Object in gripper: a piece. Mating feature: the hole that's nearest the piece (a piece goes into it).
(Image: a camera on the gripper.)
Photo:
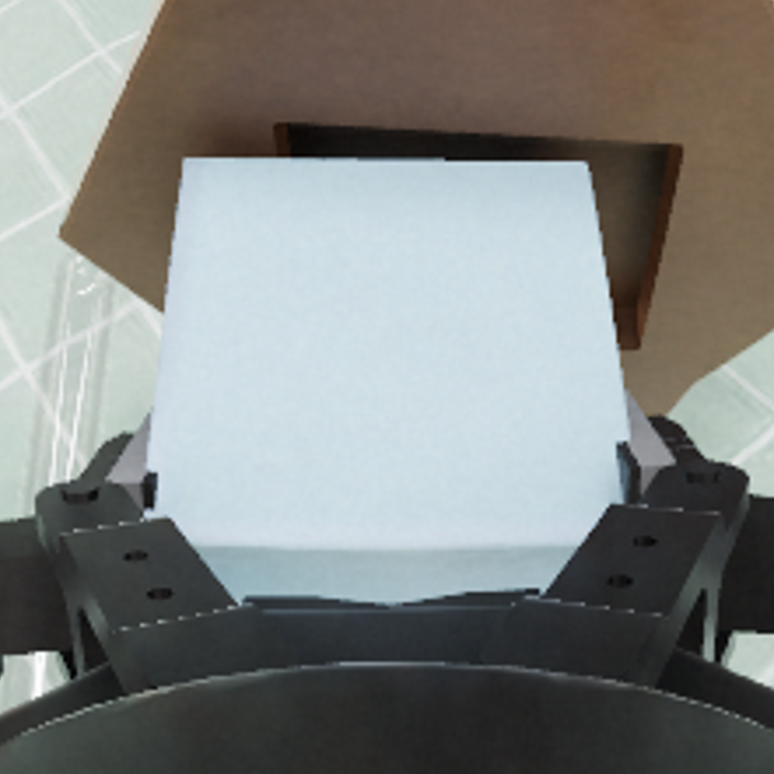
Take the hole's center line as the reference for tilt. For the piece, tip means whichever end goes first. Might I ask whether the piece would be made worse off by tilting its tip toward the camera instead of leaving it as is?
No
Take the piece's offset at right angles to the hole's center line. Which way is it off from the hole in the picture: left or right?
Left
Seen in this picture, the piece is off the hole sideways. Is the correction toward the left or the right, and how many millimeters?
Toward the right, 15.8 mm
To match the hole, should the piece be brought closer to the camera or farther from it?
Closer
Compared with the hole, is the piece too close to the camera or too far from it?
Too far
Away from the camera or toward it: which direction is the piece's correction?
Toward the camera.
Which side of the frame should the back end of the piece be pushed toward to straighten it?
Left
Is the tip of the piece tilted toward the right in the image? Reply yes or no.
no
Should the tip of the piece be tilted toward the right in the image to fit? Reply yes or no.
yes
